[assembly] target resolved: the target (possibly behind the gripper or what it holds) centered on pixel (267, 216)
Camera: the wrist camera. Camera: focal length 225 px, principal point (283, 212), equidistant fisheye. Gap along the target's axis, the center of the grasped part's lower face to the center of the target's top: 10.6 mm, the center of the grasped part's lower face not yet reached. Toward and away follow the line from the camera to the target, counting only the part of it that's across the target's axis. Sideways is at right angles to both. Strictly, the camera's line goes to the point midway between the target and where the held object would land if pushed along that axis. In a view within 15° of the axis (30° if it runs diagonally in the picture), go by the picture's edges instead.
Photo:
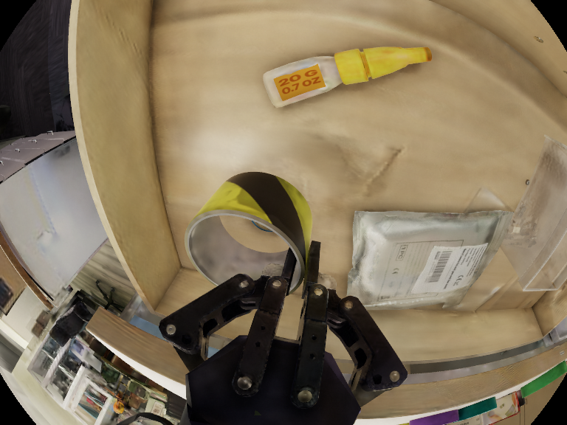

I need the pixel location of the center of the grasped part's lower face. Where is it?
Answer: (260, 218)
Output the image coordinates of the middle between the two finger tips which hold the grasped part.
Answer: (304, 248)
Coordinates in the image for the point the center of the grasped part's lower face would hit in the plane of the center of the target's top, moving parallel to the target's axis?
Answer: (264, 211)
